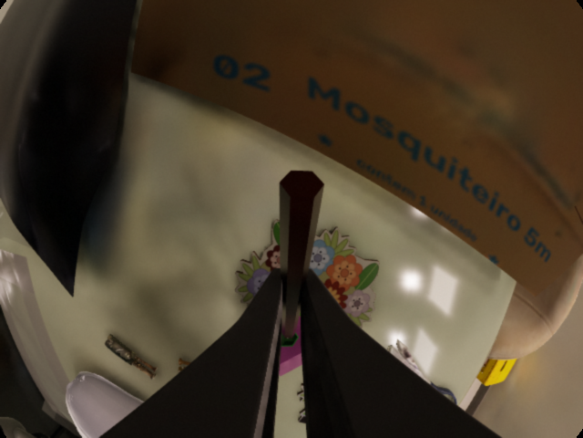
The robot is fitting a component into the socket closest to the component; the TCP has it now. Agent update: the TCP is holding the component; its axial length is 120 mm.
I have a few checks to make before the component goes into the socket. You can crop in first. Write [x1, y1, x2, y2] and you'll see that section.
[250, 290, 350, 390]
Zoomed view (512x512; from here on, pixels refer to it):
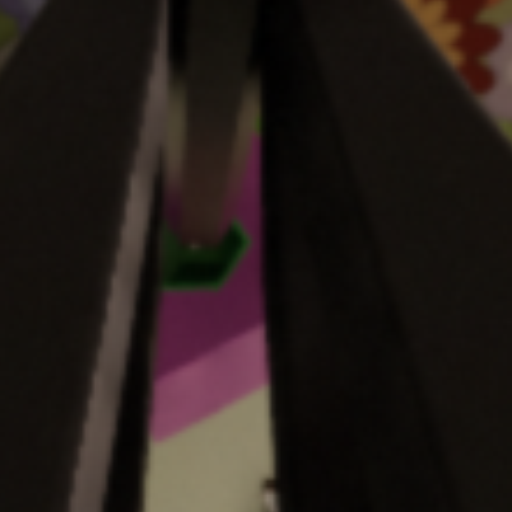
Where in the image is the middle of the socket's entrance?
[193, 243]
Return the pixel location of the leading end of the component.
[196, 244]
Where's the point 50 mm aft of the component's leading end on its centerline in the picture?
[208, 117]
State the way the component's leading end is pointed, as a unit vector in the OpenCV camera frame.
[-0.03, 0.63, 0.78]
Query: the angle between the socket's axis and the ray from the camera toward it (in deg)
20 degrees
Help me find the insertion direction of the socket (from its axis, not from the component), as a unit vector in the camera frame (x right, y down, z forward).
[0.04, 0.73, 0.68]
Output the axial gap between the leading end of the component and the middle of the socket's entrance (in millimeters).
1.0 mm
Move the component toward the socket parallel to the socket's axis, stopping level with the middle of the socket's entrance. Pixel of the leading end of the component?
[196, 246]
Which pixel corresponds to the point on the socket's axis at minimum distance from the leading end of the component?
[192, 241]
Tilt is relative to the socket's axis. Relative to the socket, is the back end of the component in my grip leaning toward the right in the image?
Yes
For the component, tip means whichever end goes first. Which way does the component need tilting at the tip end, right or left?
Right
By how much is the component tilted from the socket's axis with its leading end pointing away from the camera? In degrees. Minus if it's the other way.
9
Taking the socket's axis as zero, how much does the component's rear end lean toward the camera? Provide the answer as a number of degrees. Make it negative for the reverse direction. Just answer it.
9
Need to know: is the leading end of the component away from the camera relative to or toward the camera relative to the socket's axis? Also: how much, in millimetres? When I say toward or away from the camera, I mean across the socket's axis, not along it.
Toward, 0.4 mm
